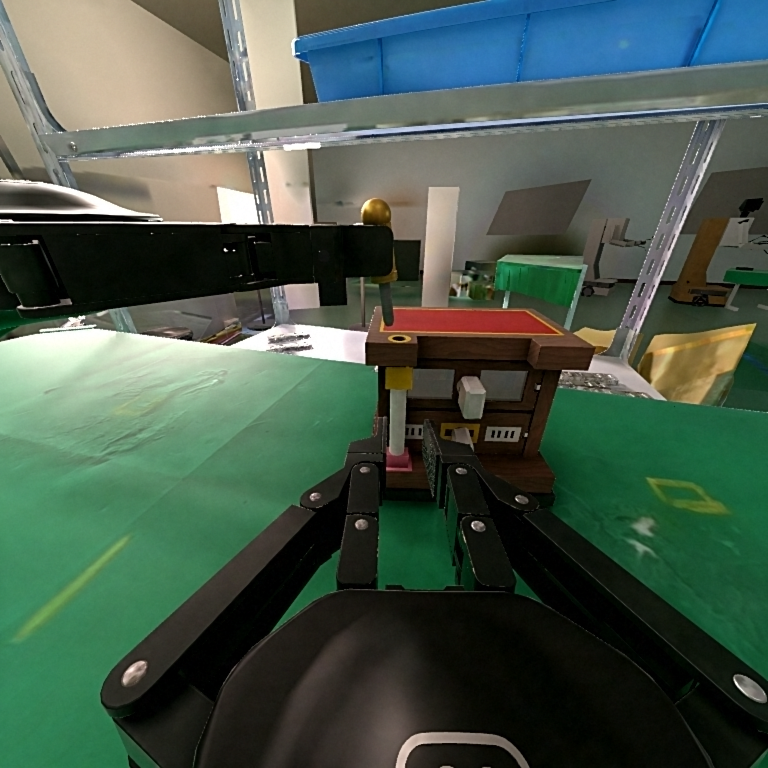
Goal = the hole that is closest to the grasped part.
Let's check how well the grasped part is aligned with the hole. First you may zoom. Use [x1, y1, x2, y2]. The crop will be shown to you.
[320, 260, 430, 370]
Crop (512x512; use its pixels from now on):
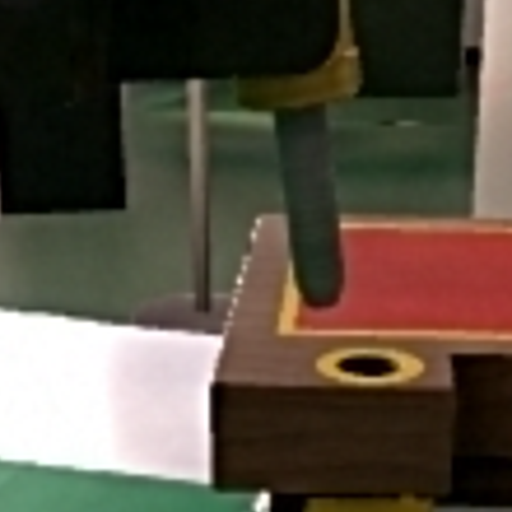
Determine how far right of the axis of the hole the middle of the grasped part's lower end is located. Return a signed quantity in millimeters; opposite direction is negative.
-5.8
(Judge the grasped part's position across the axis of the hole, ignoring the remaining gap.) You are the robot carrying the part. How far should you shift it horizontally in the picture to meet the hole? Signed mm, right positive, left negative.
+5.8 mm
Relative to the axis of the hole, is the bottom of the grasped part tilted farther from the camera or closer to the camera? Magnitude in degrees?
farther, 3.5 degrees
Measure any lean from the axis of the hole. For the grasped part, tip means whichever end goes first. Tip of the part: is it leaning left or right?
Right.
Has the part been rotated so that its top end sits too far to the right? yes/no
no
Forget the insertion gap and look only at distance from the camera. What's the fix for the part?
Move it away from the camera.
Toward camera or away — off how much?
3.7 mm toward the camera.
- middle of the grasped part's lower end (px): [322, 304]
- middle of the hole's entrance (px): [370, 365]
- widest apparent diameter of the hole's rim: 59 px
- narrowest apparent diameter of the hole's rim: 19 px
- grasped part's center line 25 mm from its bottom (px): [296, 85]
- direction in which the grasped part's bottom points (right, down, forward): [0.12, 0.86, 0.50]
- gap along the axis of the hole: 8.6 mm
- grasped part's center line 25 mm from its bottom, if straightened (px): [325, 81]
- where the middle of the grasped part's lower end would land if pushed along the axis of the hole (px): [321, 374]
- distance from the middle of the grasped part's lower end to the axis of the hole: 6.9 mm
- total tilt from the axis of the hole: 8.1 degrees
